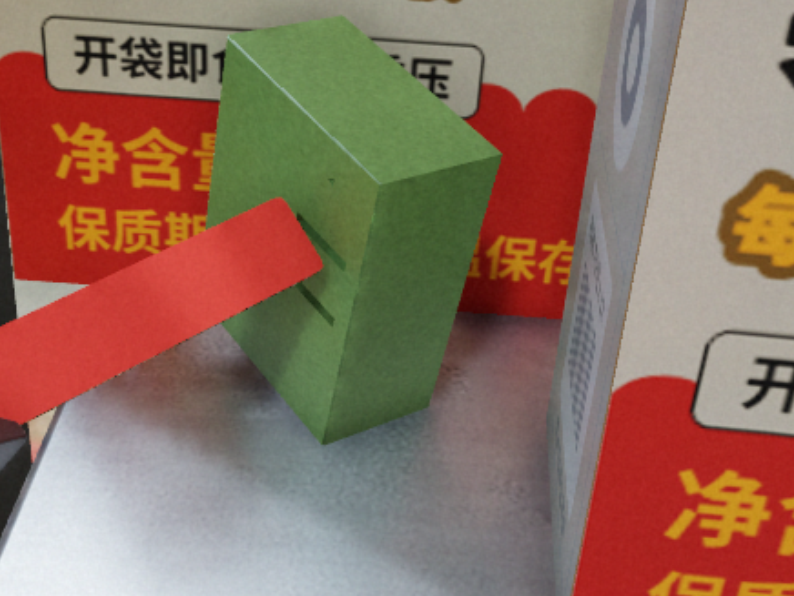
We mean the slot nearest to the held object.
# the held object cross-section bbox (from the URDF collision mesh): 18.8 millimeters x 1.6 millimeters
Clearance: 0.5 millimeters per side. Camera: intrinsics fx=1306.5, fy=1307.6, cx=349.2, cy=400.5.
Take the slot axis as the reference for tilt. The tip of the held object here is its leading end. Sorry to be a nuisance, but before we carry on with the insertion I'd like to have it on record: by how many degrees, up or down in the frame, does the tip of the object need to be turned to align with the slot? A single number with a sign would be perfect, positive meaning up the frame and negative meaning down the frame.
-10°
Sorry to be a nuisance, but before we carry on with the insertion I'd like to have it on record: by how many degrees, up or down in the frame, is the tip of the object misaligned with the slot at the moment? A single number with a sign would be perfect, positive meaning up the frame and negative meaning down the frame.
+10°
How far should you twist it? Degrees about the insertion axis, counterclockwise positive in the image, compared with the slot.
+31
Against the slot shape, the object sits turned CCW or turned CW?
CW
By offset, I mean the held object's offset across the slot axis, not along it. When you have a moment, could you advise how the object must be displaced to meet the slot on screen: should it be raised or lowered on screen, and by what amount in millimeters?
Lowered, 3 mm
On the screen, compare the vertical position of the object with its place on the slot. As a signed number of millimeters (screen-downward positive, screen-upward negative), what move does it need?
+3 mm
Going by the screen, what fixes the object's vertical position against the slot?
Bring it lower
